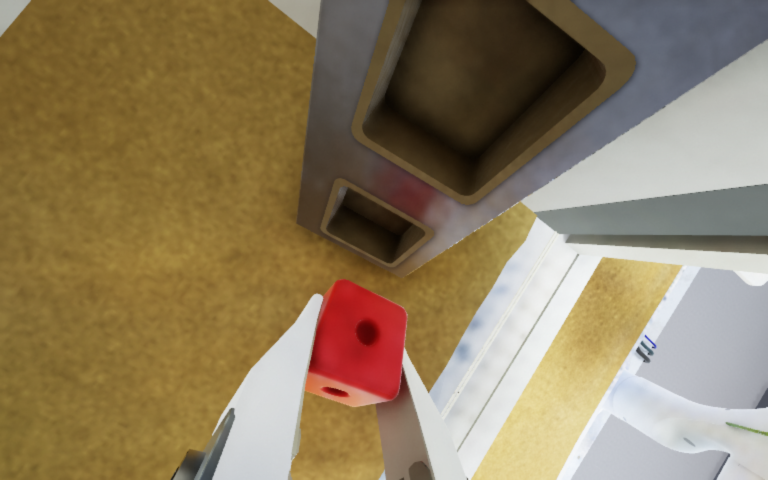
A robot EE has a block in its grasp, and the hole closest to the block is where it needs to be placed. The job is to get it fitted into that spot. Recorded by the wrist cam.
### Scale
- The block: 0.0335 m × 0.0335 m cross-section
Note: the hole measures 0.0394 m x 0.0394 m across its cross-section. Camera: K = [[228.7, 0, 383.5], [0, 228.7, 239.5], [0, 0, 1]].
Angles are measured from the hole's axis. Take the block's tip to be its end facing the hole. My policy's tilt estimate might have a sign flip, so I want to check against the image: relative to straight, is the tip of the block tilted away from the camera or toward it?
The tip is tilted away from the camera.

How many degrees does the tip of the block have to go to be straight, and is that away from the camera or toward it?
13°, toward the camera

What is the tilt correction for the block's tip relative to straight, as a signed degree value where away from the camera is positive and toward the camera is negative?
-13°

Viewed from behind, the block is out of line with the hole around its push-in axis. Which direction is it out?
Clockwise

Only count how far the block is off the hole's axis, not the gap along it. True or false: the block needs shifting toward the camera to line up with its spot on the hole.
True

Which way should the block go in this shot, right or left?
It should go left.

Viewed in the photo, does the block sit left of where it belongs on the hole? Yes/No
No

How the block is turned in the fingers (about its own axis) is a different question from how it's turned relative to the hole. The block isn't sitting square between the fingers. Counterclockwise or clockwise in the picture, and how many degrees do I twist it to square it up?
Clockwise, 3°

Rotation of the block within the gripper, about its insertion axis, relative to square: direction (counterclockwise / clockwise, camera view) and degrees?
counterclockwise, 3°

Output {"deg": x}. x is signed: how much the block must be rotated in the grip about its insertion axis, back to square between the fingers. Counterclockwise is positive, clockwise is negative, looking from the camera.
{"deg": -3}

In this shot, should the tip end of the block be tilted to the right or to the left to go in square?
It should be tilted to the right.

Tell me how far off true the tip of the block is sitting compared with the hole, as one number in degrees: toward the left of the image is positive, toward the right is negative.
5°
